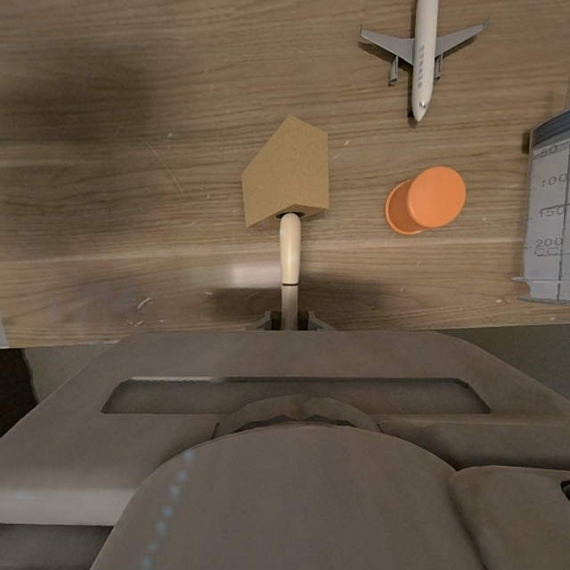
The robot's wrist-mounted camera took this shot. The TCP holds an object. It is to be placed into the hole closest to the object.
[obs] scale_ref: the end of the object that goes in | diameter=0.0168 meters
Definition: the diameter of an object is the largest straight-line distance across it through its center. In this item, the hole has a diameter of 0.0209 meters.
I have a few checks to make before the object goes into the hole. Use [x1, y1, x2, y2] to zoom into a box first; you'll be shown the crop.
[230, 180, 350, 300]
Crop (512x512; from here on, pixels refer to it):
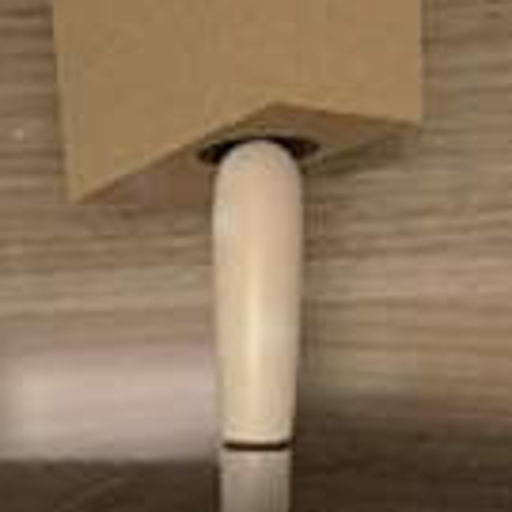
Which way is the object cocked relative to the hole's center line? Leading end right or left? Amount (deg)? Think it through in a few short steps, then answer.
Leading end at [259, 142]
50 mm back along its center line: [256, 413]
If it were straight, that would be at [273, 414]
The difference has a component of 17.5 px left
At about 5.17 px/mm, that's 17.5 / 5.17 = 3.4 mm
Its tail end leans asin(3.4 / 50) = 4° that way, so its leading end points right
Final answer: right, 4°
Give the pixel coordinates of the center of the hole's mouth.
[257, 152]
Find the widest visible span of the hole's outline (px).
104 px
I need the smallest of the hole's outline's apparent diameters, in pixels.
25 px
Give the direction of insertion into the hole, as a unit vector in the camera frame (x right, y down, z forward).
[-0.06, -0.99, -0.15]
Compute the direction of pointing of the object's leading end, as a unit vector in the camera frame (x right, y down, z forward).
[0.01, -0.99, -0.17]
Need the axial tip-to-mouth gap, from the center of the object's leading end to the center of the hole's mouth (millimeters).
1.6 mm
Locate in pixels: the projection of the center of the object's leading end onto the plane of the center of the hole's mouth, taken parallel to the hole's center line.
[258, 133]
